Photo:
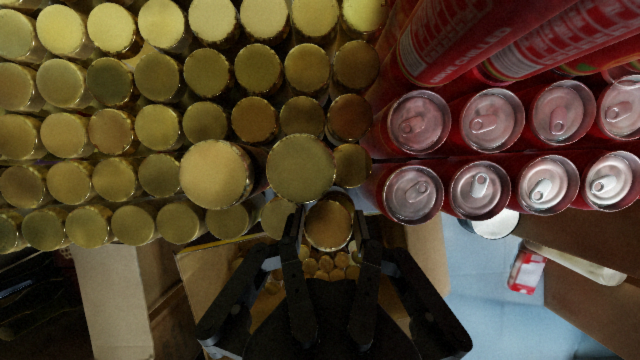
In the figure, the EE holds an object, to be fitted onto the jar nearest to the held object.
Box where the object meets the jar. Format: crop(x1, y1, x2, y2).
crop(260, 180, 360, 280)
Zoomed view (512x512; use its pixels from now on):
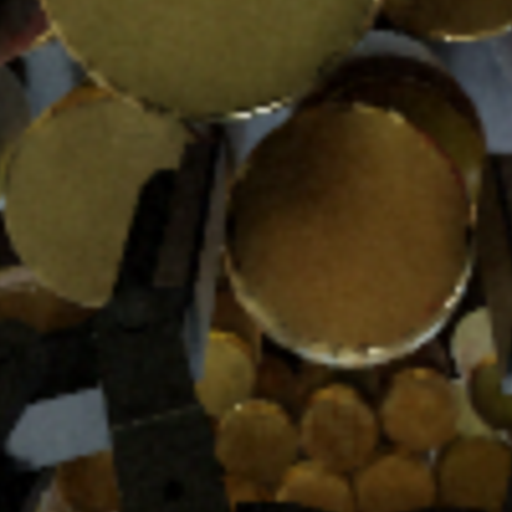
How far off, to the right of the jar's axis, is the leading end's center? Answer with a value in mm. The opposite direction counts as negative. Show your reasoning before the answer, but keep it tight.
Leading end at (347,233), jar at (393,183)
Gap along the axis ≈ 16.2 mm
Pushed straight on, it lands at (344,208)
Its miss has a component of 52.5 px to the left
Scale that way ≈ 4.5 px/mm
Offset = 52.5 / 4.5 = 11.7 mm
Answer: -11.7
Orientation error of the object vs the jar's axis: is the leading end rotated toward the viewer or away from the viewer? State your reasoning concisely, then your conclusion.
Leading end at (347,233)
10 mm back along its center line: (349,222)
If it were straight, that would be at (350,250)
The difference has a component of 24.6 px toward the viewer
At about 4.98 px/mm, that's 24.6 / 4.98 = 4.9 mm
Its rear end leans asin(4.9 / 10) = 29° that way, so its leading end points away from the viewer
Answer: Away
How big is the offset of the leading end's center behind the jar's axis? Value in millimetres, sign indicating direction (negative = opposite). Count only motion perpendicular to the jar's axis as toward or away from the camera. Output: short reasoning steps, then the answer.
Leading end at (347,233), jar at (393,183)
Gap along the axis ≈ 16.2 mm
Pushed straight on, it lands at (344,208)
Its miss has a component of 14.5 px away from the viewer
Scale that way ≈ 4.39 px/mm
Offset = 14.5 / 4.39 = 3.3 mm
Answer: +3.3
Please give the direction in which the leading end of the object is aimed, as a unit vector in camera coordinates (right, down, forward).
[0.00, 0.42, 0.91]
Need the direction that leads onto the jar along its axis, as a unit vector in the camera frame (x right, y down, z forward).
[0.00, -0.10, 1.00]
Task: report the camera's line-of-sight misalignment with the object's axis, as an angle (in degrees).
11
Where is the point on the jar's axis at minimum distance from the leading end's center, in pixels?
(400,206)
